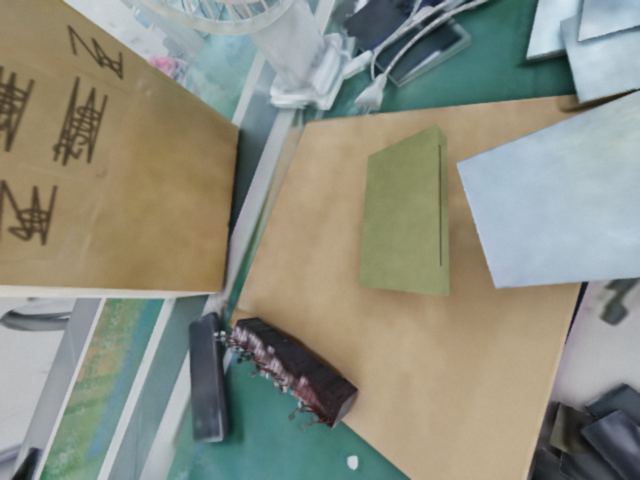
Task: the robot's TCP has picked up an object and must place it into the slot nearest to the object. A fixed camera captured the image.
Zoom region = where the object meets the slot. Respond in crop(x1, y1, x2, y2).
crop(340, 80, 640, 380)
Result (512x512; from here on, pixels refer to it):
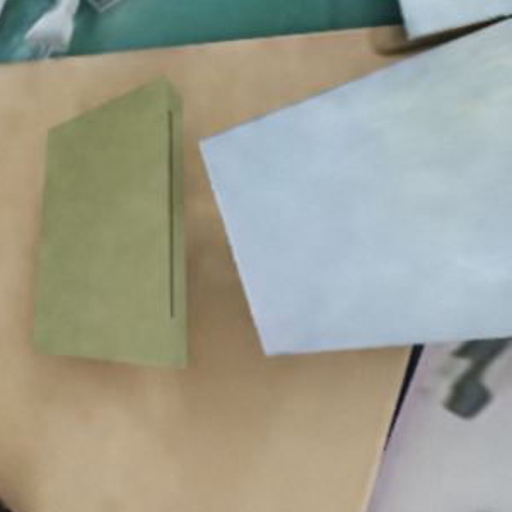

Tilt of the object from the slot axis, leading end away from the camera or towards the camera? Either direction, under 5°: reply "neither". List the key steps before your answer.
If it were straight, the object would be seen about 78° from end-on
It's seen about 91° from end-on
Its rear end leans 91 - 78 = 13° away from the camera, so its leading end points towards the camera
Answer: towards

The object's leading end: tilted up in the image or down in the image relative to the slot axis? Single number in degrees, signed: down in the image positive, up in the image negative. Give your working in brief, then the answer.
Leading end at (227, 237)
50 mm back along its center line: (461, 180)
If it were straight, that would be at (486, 204)
The difference has a component of 26.1 px up in the image
At about 4.05 px/mm, that's 26.1 / 4.05 = 6.4 mm
Its rear end leans asin(6.4 / 50) = 7° that way, so its leading end points down in the image
Answer: 7

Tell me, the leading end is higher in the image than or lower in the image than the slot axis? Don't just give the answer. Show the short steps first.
Leading end at (227, 237), slot at (171, 208)
Gap along the axis ≈ 15.3 mm
Pushed straight in, it lands at (178, 243)
Its miss has a component of 36.0 px down in the image
Scale that way ≈ 2.69 px/mm
Offset = 36.0 / 2.69 = 13.4 mm
Answer: lower
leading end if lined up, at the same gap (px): (220, 198)
